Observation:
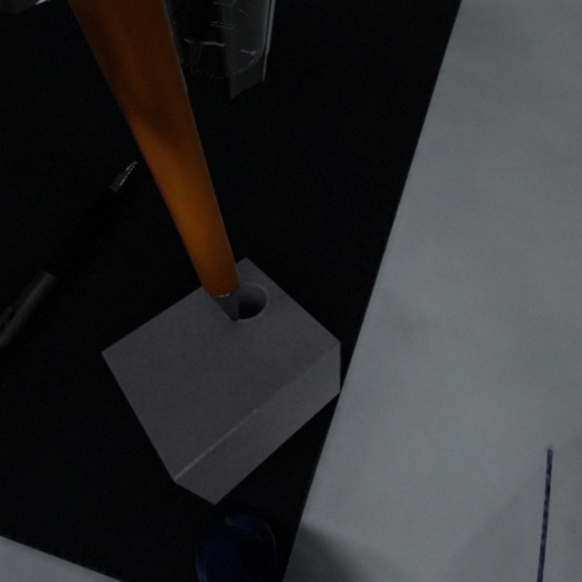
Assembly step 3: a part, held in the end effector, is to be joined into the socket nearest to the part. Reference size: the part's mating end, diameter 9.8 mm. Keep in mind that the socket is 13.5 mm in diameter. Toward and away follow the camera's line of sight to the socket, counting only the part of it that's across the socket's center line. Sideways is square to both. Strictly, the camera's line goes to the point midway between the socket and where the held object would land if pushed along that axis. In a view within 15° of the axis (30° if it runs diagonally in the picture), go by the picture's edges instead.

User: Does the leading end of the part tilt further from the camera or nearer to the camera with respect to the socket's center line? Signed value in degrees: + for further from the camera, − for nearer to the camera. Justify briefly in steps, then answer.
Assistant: If it were straight, the part would be seen about 36° from end-on
It's seen about 35° from end-on
Its tail end leans 36 - 35 = 1° nearer to the camera, so its leading end points further from the camera
So: 1
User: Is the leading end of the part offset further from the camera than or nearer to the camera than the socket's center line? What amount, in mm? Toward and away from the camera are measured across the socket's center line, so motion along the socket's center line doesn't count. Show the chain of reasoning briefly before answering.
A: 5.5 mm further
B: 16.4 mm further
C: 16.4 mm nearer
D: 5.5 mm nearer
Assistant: Leading end at (235, 318), socket at (245, 301)
Gap along the axis ≈ 0.9 mm
Pushed straight in, it lands at (235, 320)
Its miss has a component of 14.2 px nearer to the camera
Scale that way ≈ 2.56 px/mm
Offset = 14.2 / 2.56 = 5.5 mm
So: D
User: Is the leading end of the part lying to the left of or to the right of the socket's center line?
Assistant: left
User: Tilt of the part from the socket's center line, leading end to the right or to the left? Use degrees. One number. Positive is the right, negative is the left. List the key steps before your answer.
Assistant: Leading end at (235, 318)
50 mm back along its center line: (184, 180)
If it were straight, that would be at (178, 179)
The difference has a component of 4.7 px to the right
At about 5.17 px/mm, that's 4.7 / 5.17 = 0.9 mm
Its tail end leans asin(0.9 / 50) = 1° that way, so its leading end points to the left
So: -1
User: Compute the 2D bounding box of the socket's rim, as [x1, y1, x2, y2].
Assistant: [224, 284, 266, 319]
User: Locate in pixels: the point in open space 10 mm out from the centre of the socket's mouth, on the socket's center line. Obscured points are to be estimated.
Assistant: (238, 281)
